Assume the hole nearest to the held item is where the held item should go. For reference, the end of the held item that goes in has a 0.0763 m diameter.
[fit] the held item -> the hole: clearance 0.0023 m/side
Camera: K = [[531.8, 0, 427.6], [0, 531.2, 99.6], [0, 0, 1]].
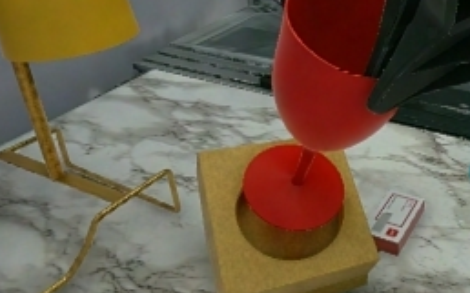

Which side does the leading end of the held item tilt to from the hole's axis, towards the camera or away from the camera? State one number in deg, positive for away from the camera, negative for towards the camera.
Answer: -7
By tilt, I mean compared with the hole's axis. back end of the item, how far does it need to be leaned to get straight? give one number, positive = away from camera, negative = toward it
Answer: -7°
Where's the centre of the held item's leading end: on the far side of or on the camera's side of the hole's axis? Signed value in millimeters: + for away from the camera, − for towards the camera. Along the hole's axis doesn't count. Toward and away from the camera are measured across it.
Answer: +13
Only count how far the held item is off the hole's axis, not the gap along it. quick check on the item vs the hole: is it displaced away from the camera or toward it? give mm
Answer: away from the camera, 13 mm
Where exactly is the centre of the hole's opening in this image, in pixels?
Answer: x=291, y=208
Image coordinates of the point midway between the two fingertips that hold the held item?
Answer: x=362, y=96
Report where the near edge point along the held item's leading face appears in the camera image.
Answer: x=277, y=228
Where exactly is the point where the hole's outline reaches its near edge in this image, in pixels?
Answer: x=271, y=257
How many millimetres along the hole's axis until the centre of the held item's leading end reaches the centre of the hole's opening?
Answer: Unclear at this size: probably 0 to 30 mm. A closer look would help.
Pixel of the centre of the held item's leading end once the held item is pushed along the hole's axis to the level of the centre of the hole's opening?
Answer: x=292, y=192
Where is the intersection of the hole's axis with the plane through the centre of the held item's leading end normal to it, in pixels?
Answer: x=294, y=202
